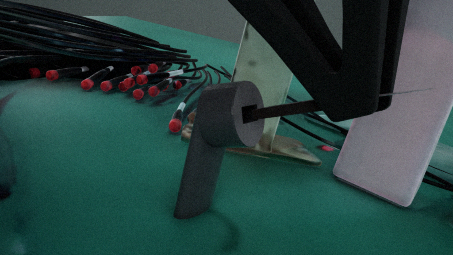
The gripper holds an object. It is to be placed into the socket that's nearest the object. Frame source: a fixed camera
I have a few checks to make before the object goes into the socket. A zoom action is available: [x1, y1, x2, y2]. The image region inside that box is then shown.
[210, 40, 340, 170]
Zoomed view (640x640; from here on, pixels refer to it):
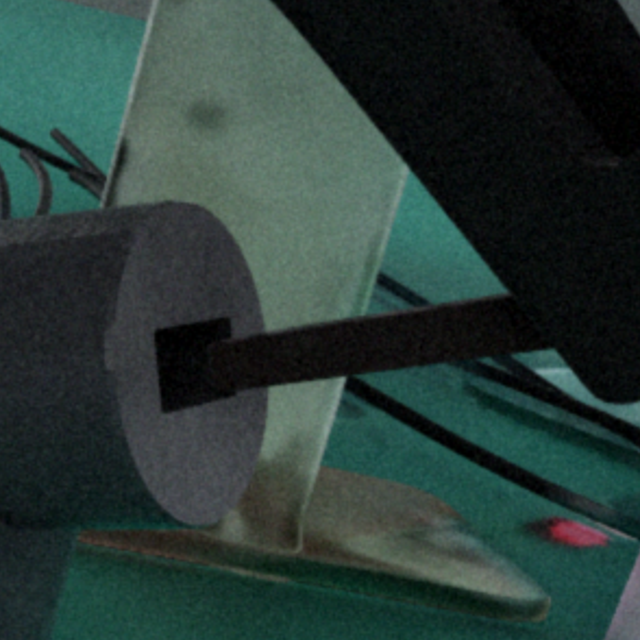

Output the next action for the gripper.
Swing the object's rear end 3.7 deg toward the bottom of the picture and 10.9 deg to the far side, pivoting on its leading end. Then guide it straight in.

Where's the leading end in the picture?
(241, 361)

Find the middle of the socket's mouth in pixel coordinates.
(197, 363)

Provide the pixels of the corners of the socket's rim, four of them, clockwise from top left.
(153, 329), (229, 316), (237, 395), (161, 414)

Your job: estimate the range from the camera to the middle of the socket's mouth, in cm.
14.8 cm

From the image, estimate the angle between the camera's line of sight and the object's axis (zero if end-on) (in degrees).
52.3

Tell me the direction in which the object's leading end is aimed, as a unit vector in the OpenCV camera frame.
[-0.73, 0.09, 0.68]

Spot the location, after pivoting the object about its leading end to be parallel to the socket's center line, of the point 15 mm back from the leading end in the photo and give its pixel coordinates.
(416, 350)

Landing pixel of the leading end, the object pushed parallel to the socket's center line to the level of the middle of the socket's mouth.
(199, 364)
